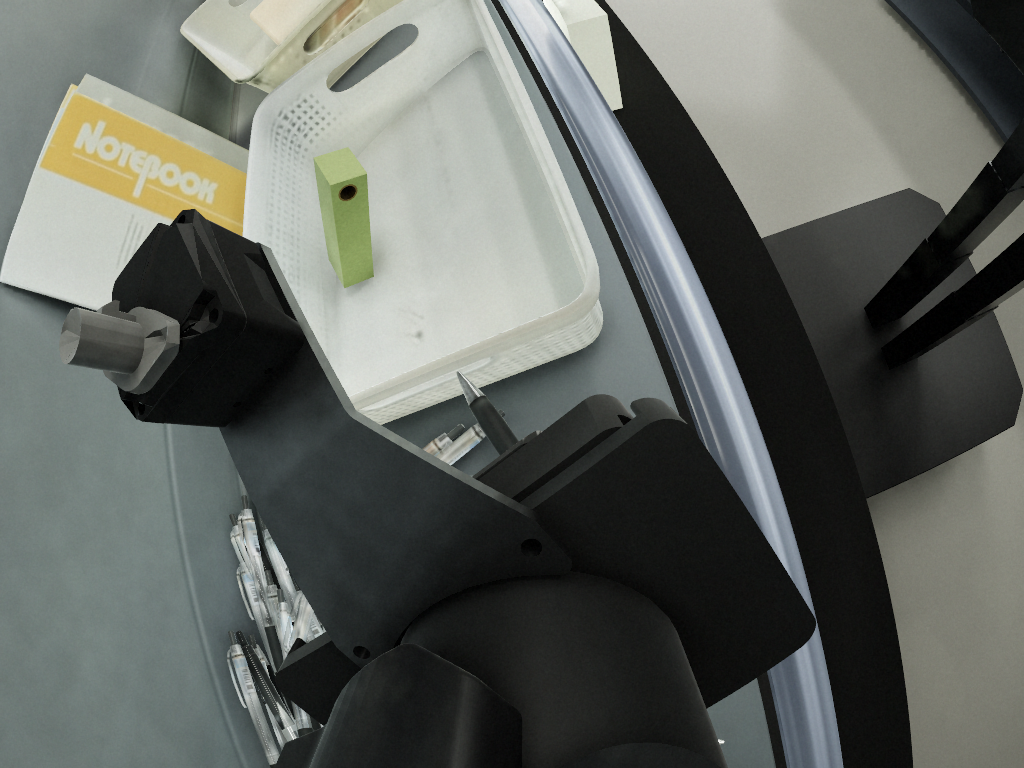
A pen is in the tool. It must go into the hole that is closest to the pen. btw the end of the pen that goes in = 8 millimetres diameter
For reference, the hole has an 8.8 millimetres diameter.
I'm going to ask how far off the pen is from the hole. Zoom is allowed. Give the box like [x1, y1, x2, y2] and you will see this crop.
[270, 120, 630, 480]
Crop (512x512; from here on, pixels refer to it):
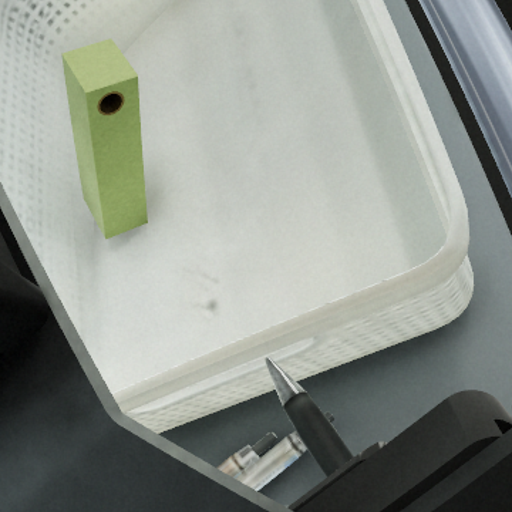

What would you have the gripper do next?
Move the pen 2.9 mm right and 1.9 mm away from the camera. Then push it straight in.
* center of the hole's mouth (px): (110, 103)
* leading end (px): (267, 358)
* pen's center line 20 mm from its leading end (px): (305, 415)
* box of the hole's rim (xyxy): [99, 93, 121, 113]
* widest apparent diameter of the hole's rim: 24 px
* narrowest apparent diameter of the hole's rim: 17 px
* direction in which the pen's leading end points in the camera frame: [-0.55, -0.77, 0.33]
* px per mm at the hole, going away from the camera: 1.9
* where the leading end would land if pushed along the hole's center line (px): (102, 104)
